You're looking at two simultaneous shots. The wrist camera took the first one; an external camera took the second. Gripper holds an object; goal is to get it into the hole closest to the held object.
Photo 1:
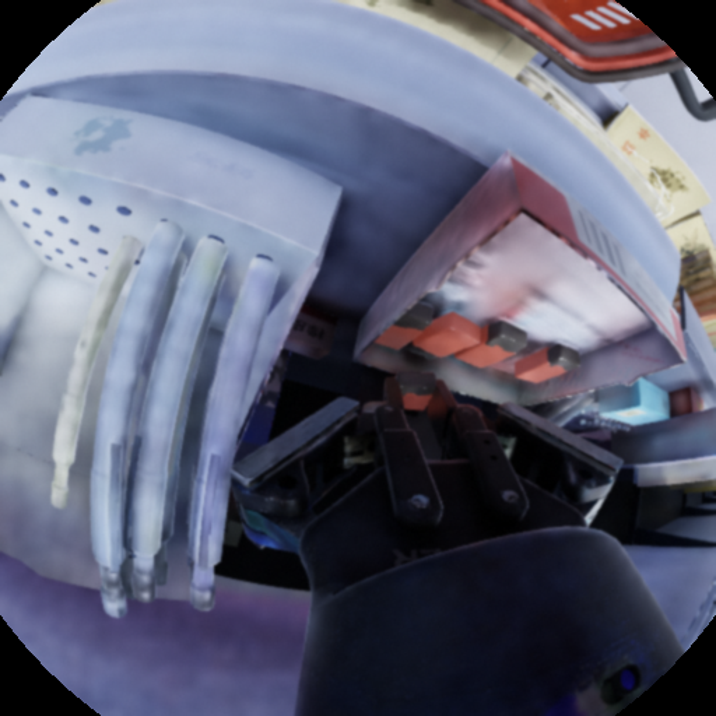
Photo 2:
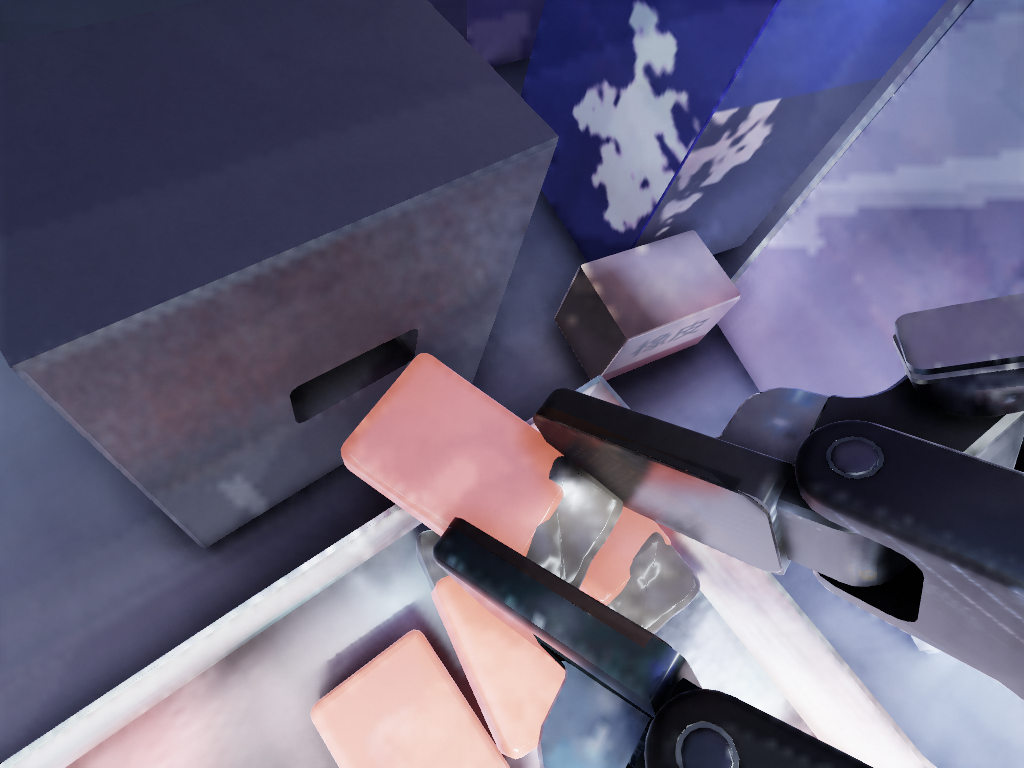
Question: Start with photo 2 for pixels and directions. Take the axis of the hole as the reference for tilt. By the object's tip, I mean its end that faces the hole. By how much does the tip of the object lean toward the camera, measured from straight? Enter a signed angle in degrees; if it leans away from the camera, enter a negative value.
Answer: 9°
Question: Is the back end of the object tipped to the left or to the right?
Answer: right
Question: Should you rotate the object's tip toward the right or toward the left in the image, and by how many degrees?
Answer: Toward the right, 17°
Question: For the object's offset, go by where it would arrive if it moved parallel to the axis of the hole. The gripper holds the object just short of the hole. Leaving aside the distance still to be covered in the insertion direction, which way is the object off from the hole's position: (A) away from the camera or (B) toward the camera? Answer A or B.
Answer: A
